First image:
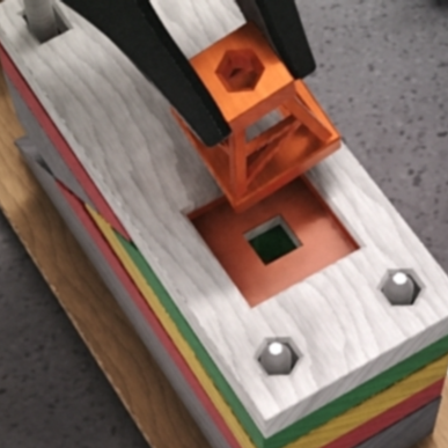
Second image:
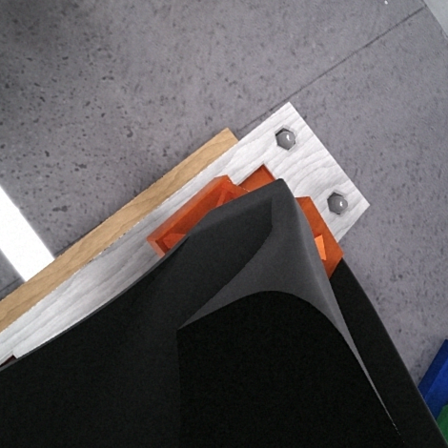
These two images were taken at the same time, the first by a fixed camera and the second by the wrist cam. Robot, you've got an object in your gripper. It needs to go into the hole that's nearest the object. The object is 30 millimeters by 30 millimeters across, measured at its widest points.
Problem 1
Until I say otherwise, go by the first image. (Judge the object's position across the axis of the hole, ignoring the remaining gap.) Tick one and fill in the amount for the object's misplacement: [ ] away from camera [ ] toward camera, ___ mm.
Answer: Away from camera, 22.8 mm

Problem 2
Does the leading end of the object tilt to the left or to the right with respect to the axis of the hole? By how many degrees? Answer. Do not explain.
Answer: 4.5 degrees right

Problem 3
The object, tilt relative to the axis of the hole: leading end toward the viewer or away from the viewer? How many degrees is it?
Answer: 16.5 degrees away

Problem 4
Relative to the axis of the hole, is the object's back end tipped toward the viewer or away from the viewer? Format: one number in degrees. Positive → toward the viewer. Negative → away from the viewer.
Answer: +16.5
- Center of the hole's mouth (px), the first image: [272, 228]
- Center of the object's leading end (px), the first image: [257, 132]
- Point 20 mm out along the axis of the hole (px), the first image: [271, 182]
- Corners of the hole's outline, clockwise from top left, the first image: [181, 211], [293, 152], [364, 246], [250, 309]
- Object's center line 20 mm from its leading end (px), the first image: [249, 104]
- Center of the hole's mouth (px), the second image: [262, 219]
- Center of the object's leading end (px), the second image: [209, 241]
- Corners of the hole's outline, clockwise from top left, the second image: [202, 214], [264, 160], [315, 224], [260, 283]
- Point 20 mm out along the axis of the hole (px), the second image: [288, 217]
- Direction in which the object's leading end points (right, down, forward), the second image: [-0.57, 0.13, 0.81]
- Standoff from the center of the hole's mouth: 7.4 mm
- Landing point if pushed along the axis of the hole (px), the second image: [204, 240]
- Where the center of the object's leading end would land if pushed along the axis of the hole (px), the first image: [257, 150]
